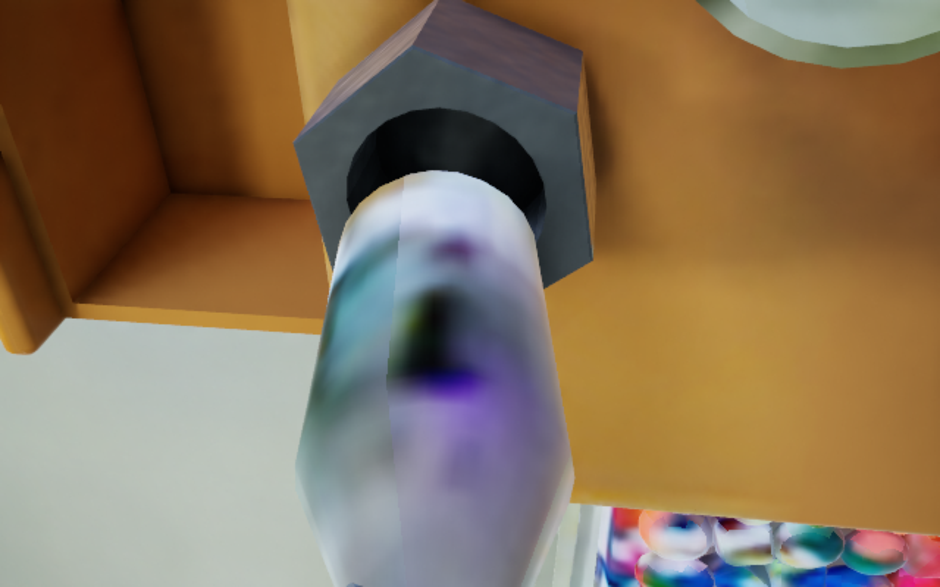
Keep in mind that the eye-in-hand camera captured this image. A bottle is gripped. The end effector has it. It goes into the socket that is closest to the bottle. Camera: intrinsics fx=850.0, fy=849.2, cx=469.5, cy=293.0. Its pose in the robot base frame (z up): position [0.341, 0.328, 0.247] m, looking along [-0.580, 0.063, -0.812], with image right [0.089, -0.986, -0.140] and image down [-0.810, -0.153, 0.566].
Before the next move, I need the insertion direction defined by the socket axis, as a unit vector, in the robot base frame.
[0.00, 0.00, -1.00]

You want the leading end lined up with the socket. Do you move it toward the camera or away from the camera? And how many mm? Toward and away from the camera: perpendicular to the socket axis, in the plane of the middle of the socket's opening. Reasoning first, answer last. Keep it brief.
Leading end at (438, 248), socket at (445, 203)
Gap along the axis ≈ 8.4 mm
Pushed straight in, it lands at (443, 233)
Its miss has a component of 29.3 px away from the camera
Scale that way ≈ 2.88 px/mm
Offset = 29.3 / 2.88 = 10.2 mm
Answer: 10.2 mm toward

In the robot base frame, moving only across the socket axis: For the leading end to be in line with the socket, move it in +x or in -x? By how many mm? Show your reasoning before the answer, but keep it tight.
Move right ≈ -2.2 mm, along [-0.20, -0.98, 0.00]
Move away from the camera ≈ -10.2 mm, along [-0.98, 0.20, 0.00]
x: -2.2 × -0.2 + -10.2 × -0.98 = 10.4 mm
Answer: 10.4 mm +x

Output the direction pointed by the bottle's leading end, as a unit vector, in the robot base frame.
[-0.02, 0.16, -0.99]

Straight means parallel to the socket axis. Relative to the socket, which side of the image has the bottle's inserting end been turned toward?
Left

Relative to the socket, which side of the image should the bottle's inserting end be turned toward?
Right

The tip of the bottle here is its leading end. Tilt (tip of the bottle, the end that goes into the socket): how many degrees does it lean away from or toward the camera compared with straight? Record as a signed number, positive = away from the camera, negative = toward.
3°

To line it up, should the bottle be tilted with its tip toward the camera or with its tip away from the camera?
Tilt it 3° with its tip toward the camera.

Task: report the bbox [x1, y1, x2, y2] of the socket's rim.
[346, 107, 546, 287]

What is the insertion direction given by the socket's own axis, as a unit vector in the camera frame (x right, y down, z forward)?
[0.14, -0.57, 0.81]

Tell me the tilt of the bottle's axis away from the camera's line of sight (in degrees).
31

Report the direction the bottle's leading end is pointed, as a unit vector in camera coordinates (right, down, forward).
[-0.02, -0.56, 0.83]
